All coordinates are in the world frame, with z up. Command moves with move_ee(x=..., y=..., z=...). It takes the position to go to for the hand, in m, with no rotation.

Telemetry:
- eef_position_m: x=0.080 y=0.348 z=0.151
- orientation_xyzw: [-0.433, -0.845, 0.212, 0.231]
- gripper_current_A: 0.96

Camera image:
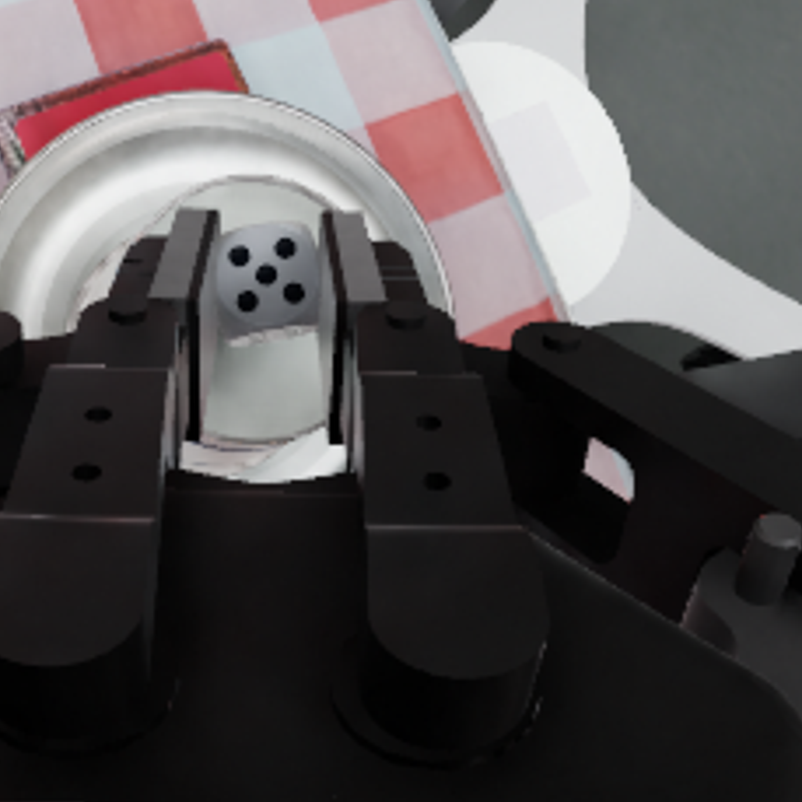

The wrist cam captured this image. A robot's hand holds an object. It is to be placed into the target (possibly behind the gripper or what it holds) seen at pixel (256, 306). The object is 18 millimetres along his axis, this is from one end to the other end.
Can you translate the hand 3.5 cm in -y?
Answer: move_ee(x=0.080, y=0.313, z=0.151)

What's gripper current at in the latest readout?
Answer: 0.96 A
